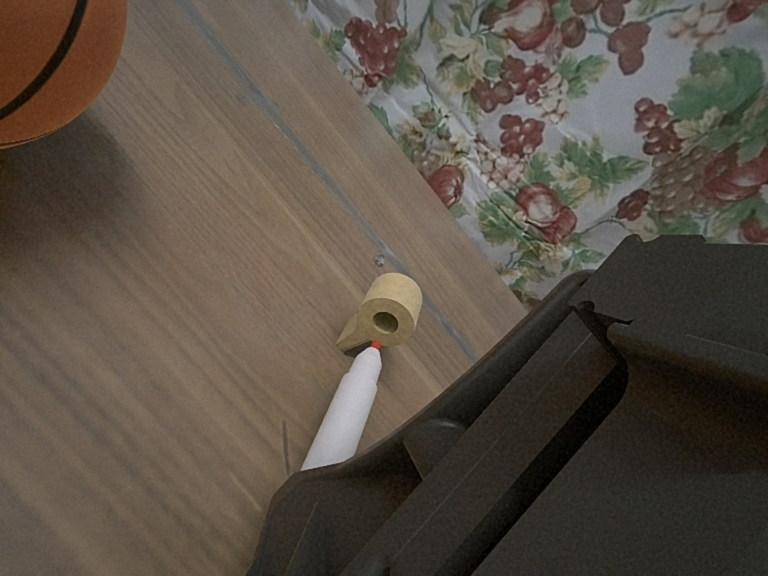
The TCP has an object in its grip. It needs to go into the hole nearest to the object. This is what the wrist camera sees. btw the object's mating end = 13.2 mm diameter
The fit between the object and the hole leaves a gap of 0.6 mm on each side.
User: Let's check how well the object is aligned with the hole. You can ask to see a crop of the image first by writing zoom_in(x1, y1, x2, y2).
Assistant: zoom_in(300, 280, 460, 440)
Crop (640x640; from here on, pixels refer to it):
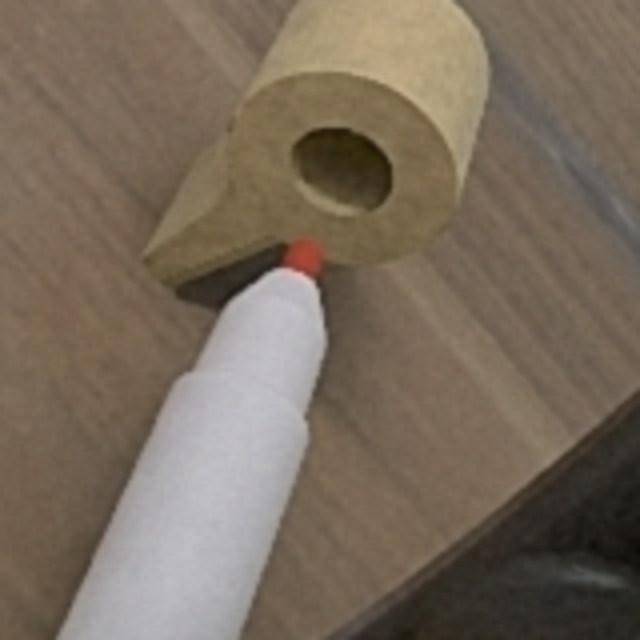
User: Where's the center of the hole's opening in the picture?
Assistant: (340, 172)
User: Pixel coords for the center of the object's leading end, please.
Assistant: (311, 239)
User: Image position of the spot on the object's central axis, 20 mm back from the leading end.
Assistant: (260, 365)
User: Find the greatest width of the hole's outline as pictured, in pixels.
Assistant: 108
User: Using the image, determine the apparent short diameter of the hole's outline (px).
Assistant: 85
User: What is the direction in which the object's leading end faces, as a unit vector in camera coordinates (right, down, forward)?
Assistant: [0.28, -0.62, 0.73]
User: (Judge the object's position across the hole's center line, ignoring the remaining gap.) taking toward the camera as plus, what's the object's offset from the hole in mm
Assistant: -2.2 mm
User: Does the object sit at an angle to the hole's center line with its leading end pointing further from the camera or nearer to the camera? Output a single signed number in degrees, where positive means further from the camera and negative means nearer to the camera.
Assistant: -9.6
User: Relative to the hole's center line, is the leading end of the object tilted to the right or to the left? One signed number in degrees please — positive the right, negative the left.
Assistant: 0.3
